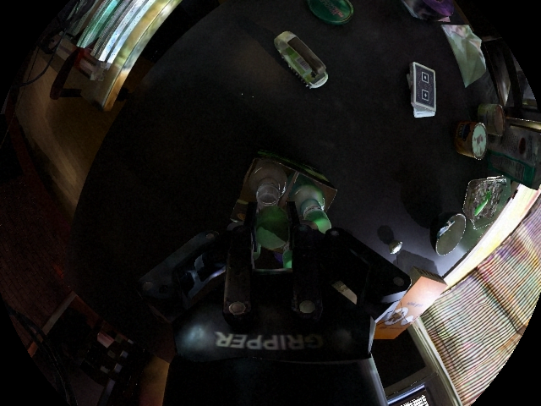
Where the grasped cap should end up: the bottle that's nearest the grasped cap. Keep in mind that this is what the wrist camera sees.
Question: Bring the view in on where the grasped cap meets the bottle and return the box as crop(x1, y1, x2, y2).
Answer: crop(220, 170, 320, 270)
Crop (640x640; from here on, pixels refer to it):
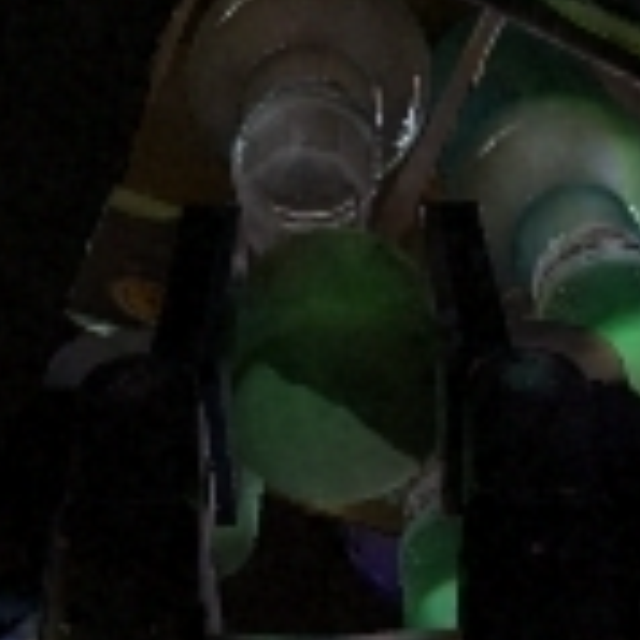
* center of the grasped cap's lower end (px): (333,313)
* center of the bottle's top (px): (303,210)
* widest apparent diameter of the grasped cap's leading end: 198 px
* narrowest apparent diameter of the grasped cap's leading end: 170 px
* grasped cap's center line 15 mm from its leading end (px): (334,380)
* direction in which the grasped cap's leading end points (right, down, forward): [0.00, -0.44, 0.90]
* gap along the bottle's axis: 29.4 mm
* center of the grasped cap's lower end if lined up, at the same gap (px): (299,299)
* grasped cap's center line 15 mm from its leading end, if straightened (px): (334,372)
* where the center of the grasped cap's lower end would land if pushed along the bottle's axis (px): (332,223)
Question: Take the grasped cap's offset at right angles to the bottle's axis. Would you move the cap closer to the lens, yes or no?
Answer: Yes
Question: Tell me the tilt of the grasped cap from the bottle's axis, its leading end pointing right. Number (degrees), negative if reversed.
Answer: 0
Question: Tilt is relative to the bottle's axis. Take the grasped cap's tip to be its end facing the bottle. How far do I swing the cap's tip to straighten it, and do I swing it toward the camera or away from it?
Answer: 4°, away from the camera
